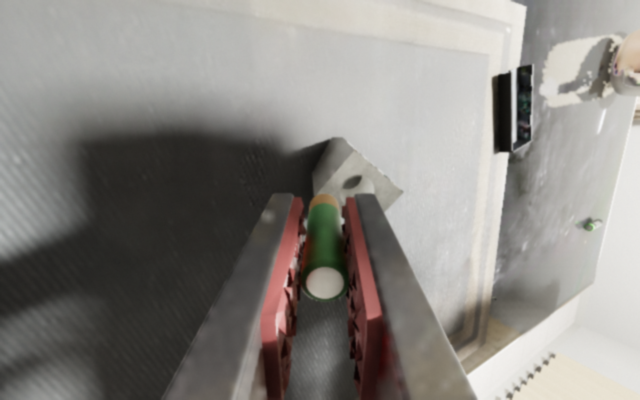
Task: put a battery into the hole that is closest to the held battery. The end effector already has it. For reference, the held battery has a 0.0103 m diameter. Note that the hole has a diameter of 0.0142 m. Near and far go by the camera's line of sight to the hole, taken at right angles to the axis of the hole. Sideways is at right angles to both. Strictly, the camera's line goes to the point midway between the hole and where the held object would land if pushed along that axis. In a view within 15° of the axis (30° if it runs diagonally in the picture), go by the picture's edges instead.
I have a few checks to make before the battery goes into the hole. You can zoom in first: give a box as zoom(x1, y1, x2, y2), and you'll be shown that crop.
zoom(230, 140, 410, 320)
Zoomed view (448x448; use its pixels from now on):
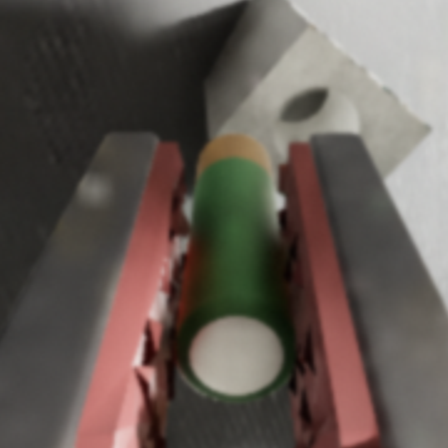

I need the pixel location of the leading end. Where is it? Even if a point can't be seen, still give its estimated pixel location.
(234, 163)

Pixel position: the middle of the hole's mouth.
(316, 129)

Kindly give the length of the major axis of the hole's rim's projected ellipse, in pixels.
88 px

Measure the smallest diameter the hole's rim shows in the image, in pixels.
81 px

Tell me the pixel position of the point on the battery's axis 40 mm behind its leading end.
(236, 326)

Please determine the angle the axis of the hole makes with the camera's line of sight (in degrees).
21°

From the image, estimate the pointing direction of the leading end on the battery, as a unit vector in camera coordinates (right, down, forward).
[0.01, -0.34, 0.94]

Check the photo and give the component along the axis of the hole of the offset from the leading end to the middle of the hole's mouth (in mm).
14.6 mm

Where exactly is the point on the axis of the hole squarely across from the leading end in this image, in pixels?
(333, 160)

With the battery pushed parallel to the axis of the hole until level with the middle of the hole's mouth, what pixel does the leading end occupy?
(229, 131)

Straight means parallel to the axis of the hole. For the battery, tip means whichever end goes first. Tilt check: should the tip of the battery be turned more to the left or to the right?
left
